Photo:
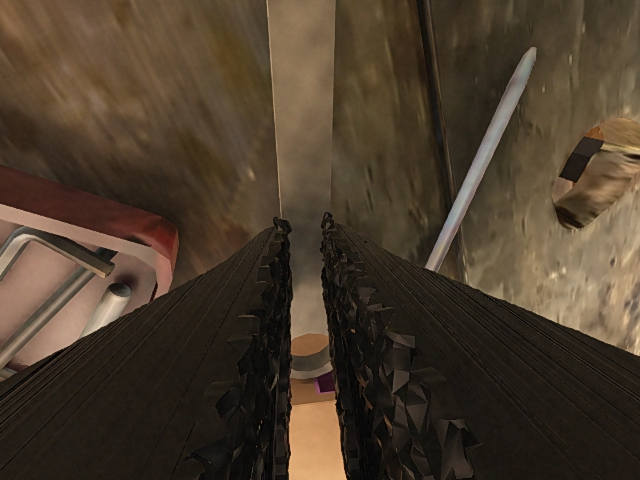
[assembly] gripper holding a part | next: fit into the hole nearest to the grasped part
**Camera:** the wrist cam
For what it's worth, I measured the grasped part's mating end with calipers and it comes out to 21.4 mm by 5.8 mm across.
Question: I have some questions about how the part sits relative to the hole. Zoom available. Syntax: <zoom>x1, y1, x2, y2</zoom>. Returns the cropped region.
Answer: <zoom>150, 130, 500, 480</zoom>
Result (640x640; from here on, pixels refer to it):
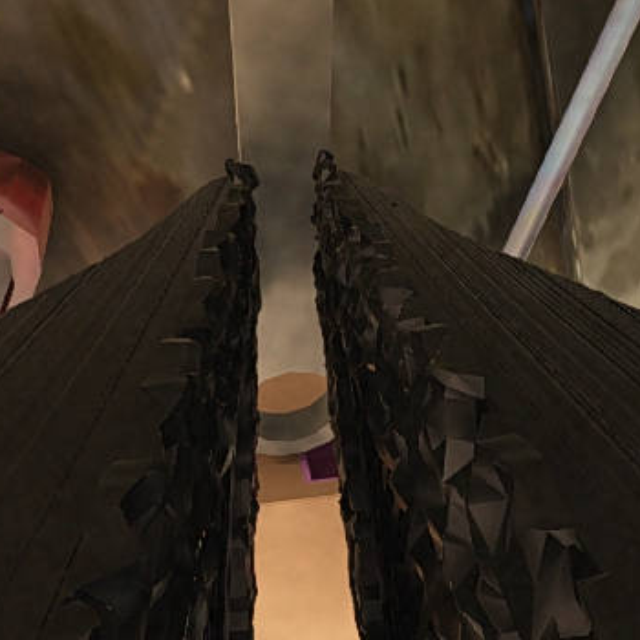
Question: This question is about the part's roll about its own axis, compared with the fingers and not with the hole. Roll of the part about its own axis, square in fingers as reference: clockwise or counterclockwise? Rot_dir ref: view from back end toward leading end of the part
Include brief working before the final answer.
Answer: Across its leading end, its midline runs from [254, 444] to [323, 434]
Square in the fingers, that would run from [254, 440] to [323, 437]
So it's rolled about 6° counterclockwise
=> Counterclockwise
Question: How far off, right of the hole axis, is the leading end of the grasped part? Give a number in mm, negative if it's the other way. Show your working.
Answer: Leading end at [289, 439], hole at [375, 453]
Gap along the axis ≈ 2.7 mm
Pushed straight in, it lands at [288, 450]
Its miss has a component of 87.0 px left
Scale that way ≈ 5.97 px/mm
Offset = 87.0 / 5.97 = 14.6 mm
=> -14.6
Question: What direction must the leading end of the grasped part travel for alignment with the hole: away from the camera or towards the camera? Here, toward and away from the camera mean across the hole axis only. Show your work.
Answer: Leading end at [289, 439], hole at [375, 453]
Gap along the axis ≈ 2.7 mm
Pushed straight in, it lands at [288, 450]
Its miss has a component of 9.8 px towards the camera
Scale that way ≈ 4.7 px/mm
Offset = 9.8 / 4.7 = 2.1 mm
=> Away
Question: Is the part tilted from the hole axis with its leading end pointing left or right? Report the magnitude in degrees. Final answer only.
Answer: Right, 3°
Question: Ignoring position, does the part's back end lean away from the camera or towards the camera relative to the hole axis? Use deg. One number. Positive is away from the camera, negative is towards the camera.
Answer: -5
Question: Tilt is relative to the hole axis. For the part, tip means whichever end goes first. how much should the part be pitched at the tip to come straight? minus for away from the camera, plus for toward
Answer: +5°
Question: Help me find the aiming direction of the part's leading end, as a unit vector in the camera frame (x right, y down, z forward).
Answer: [-0.01, 0.85, 0.52]
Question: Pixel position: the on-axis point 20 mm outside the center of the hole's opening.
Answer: [389, 360]
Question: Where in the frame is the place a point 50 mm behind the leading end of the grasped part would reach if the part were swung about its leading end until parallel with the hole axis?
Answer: [307, 161]
